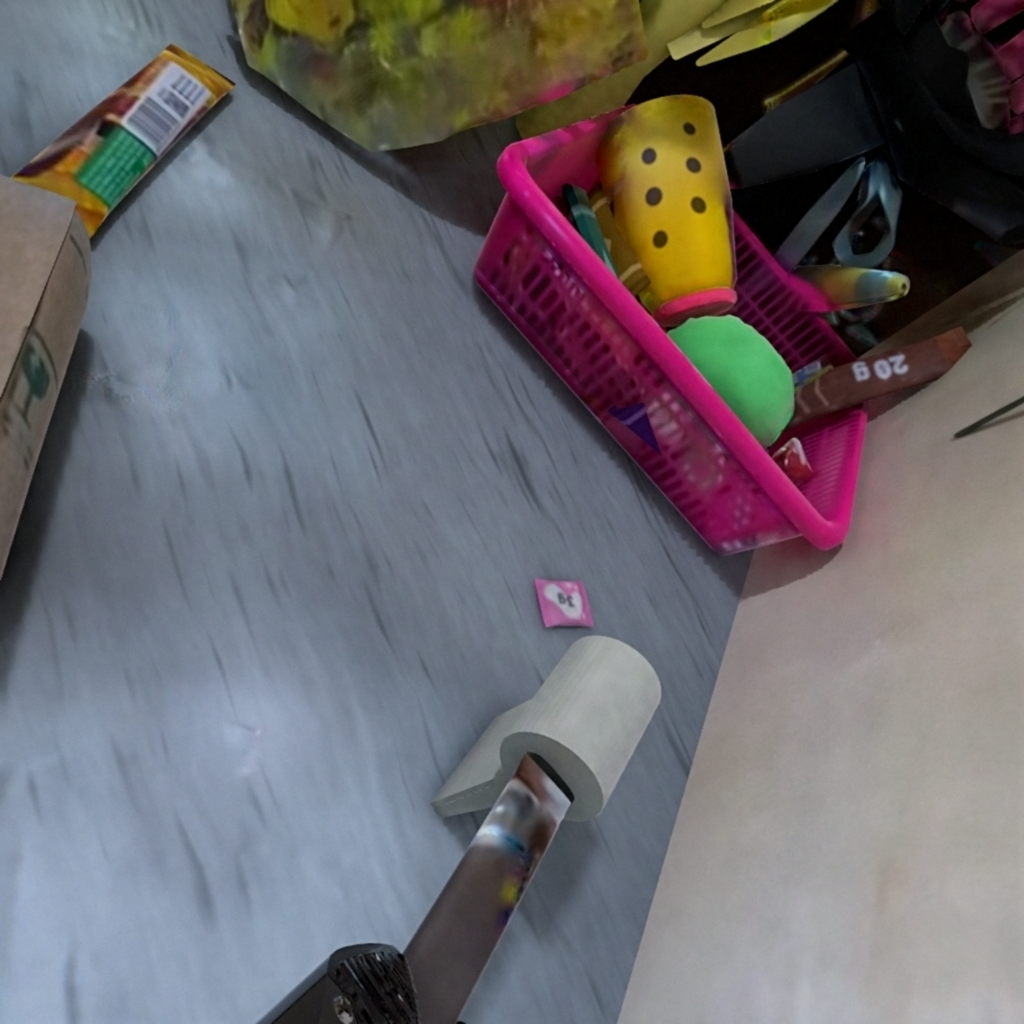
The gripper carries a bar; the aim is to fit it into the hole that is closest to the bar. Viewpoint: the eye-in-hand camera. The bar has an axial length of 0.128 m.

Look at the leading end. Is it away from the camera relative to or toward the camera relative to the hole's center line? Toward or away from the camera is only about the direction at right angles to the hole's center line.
Toward
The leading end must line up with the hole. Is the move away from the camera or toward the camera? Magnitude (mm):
Away, 4 mm
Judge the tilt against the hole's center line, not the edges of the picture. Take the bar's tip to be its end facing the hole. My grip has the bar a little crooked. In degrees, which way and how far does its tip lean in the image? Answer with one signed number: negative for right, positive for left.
2°
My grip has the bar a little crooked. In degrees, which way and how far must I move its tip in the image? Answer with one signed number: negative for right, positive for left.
-2°
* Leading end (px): (548, 777)
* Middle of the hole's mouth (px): (549, 777)
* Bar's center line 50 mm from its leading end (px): (468, 917)
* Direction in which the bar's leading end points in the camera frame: [0.47, -0.48, 0.74]
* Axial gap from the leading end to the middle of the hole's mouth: 3 mm
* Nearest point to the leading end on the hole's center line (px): (545, 784)
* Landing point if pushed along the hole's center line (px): (553, 770)
